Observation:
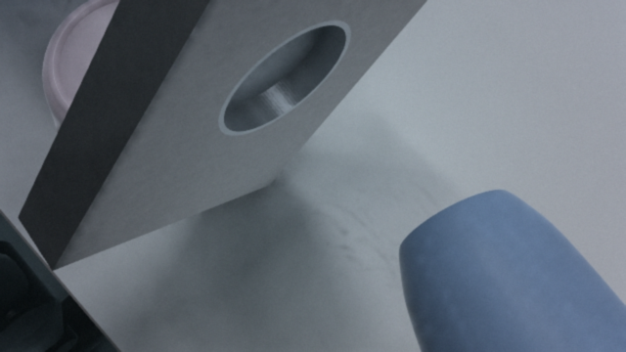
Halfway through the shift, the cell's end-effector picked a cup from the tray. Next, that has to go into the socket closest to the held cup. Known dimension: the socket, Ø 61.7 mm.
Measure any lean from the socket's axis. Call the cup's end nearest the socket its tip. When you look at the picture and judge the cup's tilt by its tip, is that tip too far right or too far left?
The tip is too far right.
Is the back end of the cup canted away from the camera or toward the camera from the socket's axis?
Toward
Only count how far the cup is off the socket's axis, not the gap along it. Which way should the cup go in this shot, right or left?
It should go left.
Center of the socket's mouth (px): (286, 81)
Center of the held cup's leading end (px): (454, 223)
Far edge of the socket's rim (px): (303, 98)
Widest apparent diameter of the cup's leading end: 128 px
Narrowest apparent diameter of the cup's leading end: 35 px
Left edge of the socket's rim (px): (229, 129)
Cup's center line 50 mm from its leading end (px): (525, 347)
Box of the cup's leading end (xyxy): [397, 187, 511, 255]
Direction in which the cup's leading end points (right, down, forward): [-0.39, -0.81, 0.43]
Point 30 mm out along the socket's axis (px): (331, 136)
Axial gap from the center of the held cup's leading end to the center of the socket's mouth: 86.4 mm
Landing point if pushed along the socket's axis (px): (314, 57)
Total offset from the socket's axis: 15.0 mm
